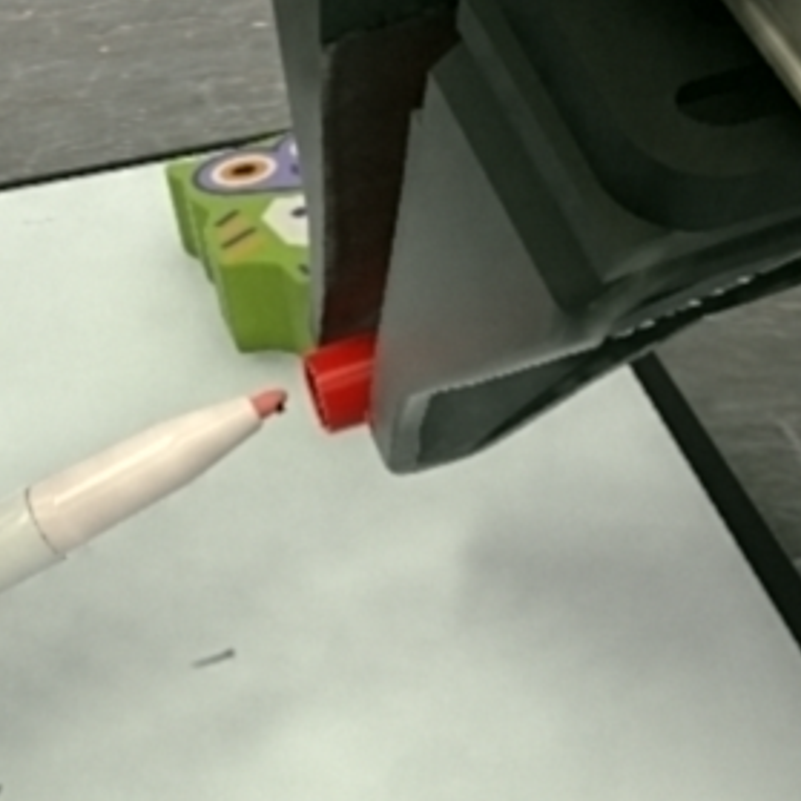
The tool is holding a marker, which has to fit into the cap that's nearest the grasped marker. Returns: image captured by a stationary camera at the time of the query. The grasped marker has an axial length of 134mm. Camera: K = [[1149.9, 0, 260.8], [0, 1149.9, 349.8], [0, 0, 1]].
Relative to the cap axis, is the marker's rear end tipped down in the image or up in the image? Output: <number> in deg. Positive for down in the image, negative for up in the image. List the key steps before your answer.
Leading end at (287, 394)
30 mm back along its center line: (67, 512)
If it were straight, that would be at (42, 468)
The difference has a component of 50.0 px down in the image
At about 8.47 px/mm, that's 50.0 / 8.47 = 5.9 mm
Its rear end leans asin(5.9 / 30) = 11° that way, so its leading end points up in the image
So: 11
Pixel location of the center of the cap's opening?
(315, 395)
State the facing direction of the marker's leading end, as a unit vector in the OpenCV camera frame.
[0.88, -0.48, -0.03]
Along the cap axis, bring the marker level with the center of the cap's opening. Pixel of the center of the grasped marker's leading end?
(317, 384)
